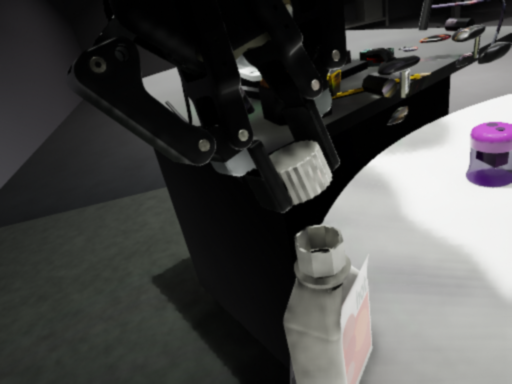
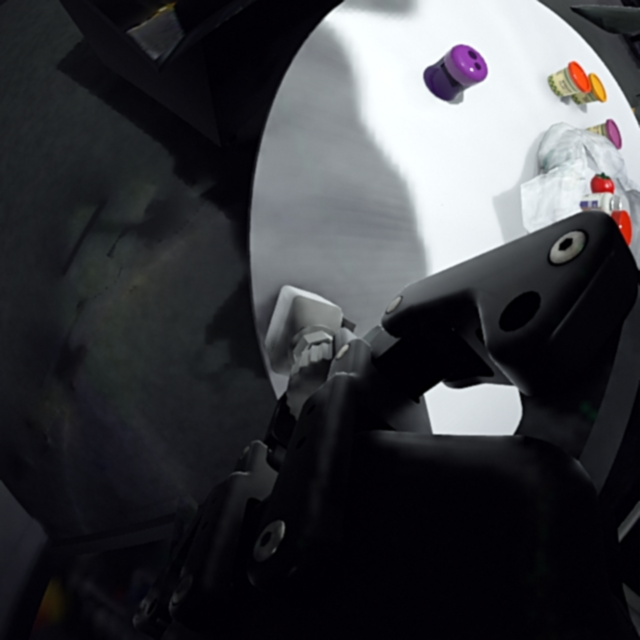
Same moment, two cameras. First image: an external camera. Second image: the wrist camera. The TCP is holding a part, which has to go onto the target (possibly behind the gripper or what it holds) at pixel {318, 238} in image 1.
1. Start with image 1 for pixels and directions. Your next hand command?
Tilt the part's rear end 15° right and 3° towards the camera, pivoting on its leading end. Shift the part 0.005 m right and 0.005 m towards the camera. Then push it straight on.
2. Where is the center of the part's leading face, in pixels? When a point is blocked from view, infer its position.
(302, 186)
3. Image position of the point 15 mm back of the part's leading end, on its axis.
(290, 162)
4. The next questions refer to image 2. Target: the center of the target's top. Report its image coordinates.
(323, 363)
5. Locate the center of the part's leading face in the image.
(328, 379)
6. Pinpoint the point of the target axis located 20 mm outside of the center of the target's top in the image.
(334, 377)
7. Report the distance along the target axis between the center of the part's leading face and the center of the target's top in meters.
0.031 m
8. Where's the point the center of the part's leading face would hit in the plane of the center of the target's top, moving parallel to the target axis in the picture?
(313, 357)
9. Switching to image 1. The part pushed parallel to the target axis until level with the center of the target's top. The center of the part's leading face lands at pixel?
(309, 234)
